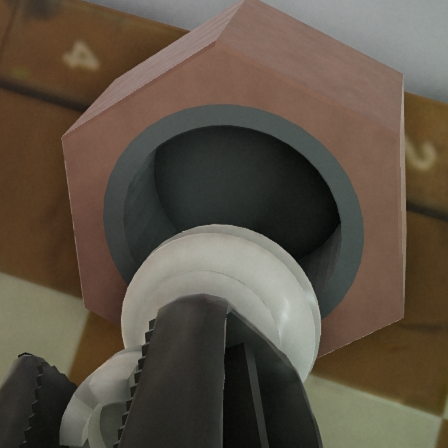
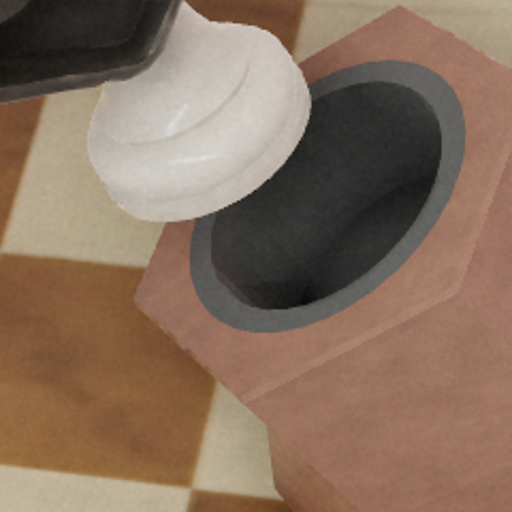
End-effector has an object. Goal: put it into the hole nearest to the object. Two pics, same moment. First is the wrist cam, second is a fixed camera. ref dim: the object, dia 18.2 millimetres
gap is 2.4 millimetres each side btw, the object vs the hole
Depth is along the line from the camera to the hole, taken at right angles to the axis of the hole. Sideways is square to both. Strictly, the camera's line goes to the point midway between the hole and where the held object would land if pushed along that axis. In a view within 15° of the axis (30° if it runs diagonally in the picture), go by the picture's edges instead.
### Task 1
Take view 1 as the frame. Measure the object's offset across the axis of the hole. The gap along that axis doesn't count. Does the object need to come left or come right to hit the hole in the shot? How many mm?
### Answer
Left, 2.6 mm
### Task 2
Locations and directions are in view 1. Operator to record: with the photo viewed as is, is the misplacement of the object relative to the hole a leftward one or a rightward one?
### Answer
Rightward
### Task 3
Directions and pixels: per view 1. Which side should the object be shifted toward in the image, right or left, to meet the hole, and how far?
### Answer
Left, 2.6 mm
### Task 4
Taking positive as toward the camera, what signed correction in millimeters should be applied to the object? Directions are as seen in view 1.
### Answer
+2.6 mm
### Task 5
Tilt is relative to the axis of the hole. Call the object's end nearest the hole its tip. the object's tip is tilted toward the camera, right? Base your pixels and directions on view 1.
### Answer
no
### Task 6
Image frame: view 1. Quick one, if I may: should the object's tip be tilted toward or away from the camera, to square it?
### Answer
Toward
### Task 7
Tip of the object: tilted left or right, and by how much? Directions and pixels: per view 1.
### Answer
Right by 7°
